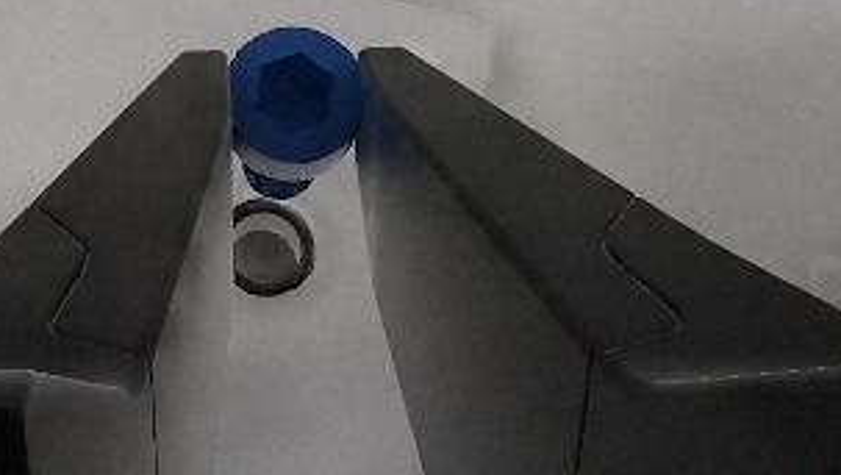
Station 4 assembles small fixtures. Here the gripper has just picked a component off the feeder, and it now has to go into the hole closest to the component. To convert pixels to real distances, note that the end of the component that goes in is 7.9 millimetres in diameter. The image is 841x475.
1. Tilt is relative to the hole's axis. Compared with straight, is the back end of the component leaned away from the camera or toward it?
Toward the camera
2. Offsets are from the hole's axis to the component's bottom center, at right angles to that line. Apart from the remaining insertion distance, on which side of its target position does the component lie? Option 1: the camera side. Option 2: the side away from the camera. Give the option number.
2
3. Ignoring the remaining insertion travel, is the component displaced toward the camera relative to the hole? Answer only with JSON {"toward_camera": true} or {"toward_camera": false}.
{"toward_camera": false}
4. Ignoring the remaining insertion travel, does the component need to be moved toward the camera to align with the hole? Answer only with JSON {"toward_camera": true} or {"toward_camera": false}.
{"toward_camera": true}
